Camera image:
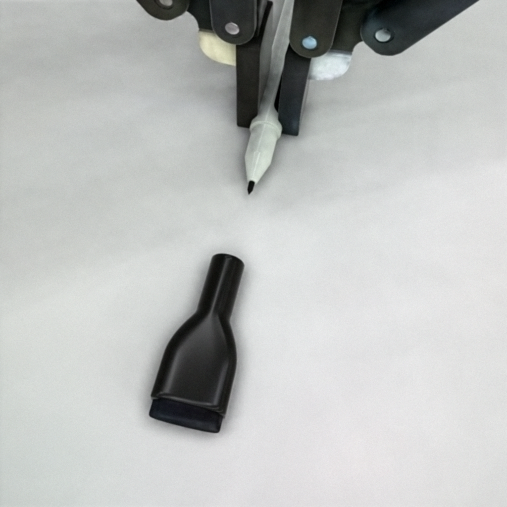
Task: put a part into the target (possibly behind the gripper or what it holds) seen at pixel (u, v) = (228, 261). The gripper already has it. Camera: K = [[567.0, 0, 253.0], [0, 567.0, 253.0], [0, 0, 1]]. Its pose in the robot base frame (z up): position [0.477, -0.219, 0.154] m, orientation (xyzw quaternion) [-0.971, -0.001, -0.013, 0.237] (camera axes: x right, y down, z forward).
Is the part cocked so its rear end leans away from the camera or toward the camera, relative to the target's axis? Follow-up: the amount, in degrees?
toward, 1 deg
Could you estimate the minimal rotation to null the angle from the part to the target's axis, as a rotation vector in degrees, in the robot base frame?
[-1, 0, -1]
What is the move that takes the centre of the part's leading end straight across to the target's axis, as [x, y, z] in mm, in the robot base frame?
[-0.3, 0.1, 1.9]
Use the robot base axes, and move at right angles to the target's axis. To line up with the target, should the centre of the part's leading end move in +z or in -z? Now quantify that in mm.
+z, 1.9 mm
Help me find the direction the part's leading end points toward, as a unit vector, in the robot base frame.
[-0.21, -0.98, -0.01]
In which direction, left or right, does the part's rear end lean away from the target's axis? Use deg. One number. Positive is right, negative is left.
-1
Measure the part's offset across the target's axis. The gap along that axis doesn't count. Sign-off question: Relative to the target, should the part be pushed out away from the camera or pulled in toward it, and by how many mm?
In toward the camera, 1.9 mm
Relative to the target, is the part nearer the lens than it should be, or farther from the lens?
Farther
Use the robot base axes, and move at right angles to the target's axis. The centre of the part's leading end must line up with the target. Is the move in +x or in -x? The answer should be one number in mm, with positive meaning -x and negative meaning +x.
0.3
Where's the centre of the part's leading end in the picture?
(248, 195)
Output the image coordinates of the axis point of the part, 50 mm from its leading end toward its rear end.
(278, 79)
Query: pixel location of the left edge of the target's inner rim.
(213, 257)
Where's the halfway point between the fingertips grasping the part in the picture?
(272, 108)
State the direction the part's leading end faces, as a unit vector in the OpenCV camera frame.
[-0.21, 0.87, -0.45]
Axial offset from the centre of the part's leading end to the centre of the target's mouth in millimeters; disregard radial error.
25.2 mm
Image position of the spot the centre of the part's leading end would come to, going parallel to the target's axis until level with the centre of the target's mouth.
(229, 264)
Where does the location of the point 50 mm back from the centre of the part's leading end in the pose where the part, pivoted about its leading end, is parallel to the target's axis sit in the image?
(280, 80)
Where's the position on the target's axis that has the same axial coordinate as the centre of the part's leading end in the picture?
(247, 191)
